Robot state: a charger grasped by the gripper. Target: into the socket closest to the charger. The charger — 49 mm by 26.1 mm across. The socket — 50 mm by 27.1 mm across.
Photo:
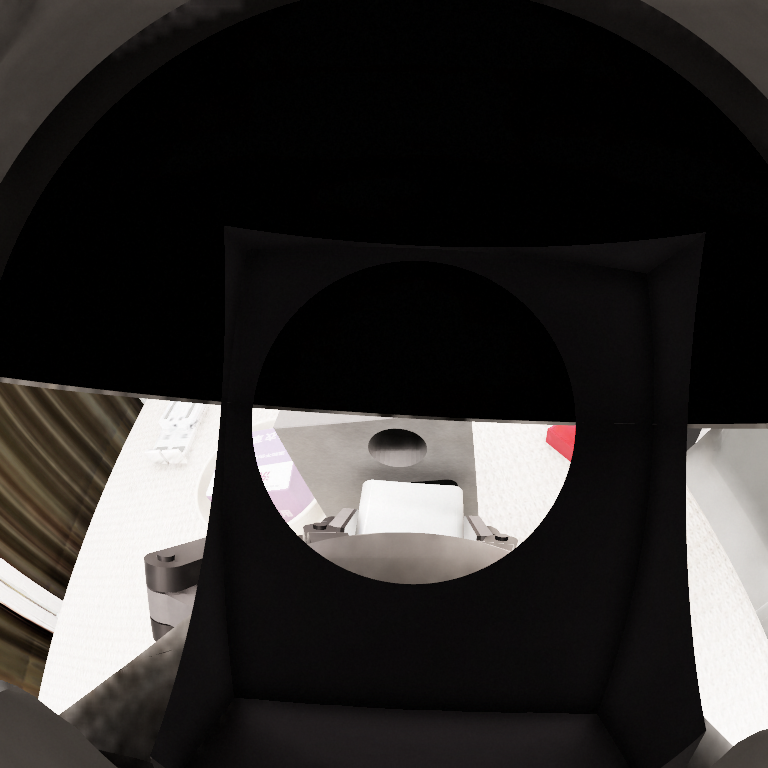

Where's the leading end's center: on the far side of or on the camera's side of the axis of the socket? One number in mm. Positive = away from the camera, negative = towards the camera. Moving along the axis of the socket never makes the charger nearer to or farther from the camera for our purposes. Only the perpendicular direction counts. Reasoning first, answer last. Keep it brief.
Leading end at (411, 496), socket at (411, 497)
Gap along the axis ≈ 6.2 mm
Pushed straight in, it lands at (412, 486)
Its miss has a component of 10.2 px towards the camera
Scale that way ≈ 1.07 px/mm
Offset = 10.2 / 1.07 = 9.5 mm
=> -9.5
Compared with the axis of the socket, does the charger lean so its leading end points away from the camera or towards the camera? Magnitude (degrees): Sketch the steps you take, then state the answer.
If it were straight, the charger would be seen about 57° from end-on
It's seen about 58° from end-on
Its tail end leans 58 - 57 = 1° away from the camera, so its leading end points towards the camera
=> Towards, 1°
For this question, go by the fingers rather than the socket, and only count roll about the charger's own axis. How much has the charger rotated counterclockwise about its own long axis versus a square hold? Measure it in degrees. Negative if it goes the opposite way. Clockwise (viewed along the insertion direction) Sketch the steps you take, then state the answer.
Across its leading end, its midline runs from (363, 492) to (460, 499)
Square in the fingers, that would run from (363, 493) to (460, 499)
So it's rolled about 1° clockwise
=> -1
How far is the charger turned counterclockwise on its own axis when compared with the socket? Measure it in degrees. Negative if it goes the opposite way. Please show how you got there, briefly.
Across its leading end, its midline runs from (363, 492) to (460, 499)
Matched to the socket, that would run from (364, 498) to (460, 493)
So it's rolled about 13° clockwise
=> -13
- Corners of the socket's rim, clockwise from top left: (359, 485), (456, 478), (460, 507), (372, 512)
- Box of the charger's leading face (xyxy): [362, 478, 464, 512]
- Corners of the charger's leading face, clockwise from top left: (362, 478), (464, 485), (456, 512), (364, 505)
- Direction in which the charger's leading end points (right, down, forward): [0.10, -0.66, 0.75]
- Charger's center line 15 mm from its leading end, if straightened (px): (410, 522)
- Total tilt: 1°
